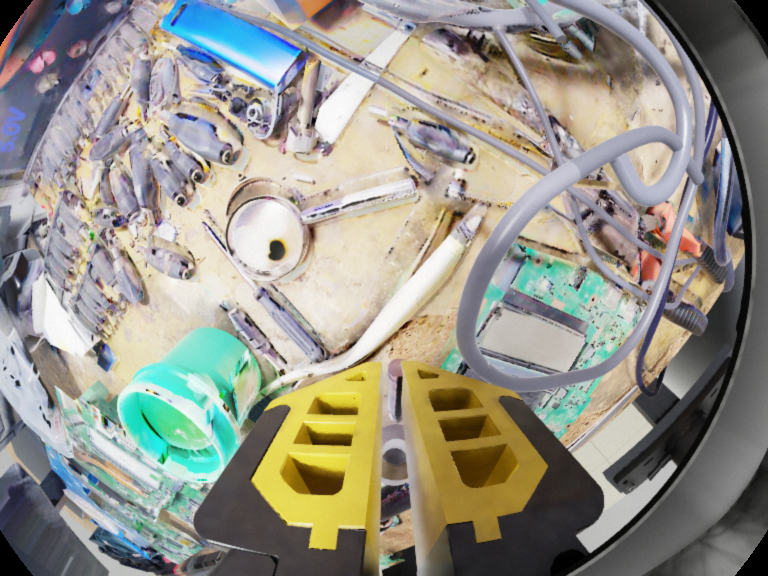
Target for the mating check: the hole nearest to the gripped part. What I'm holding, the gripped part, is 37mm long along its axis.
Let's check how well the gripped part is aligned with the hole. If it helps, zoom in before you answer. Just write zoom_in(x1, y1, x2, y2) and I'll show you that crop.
zoom_in(340, 370, 460, 490)
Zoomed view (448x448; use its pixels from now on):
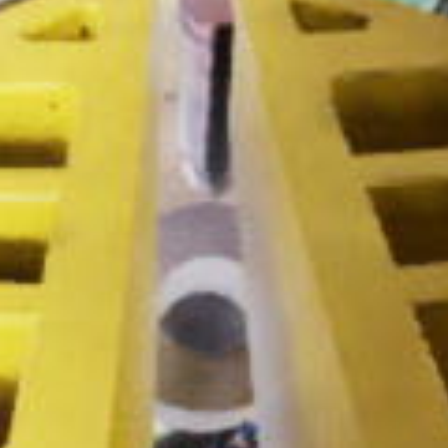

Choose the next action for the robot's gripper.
Swing the gripped part's rear end 10.2 degrees toward the bottom of the picture, pivoting on its leading end. Shift the gripped part 9.3 mm toward the bottom of the picture. Then guide it straight in.

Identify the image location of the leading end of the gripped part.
(213, 193)

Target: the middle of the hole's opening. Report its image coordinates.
(209, 305)

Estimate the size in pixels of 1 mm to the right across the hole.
8.9

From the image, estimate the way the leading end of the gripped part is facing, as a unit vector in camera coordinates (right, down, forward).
[0.01, 0.77, 0.64]

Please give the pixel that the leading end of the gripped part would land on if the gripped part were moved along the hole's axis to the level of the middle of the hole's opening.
(208, 228)
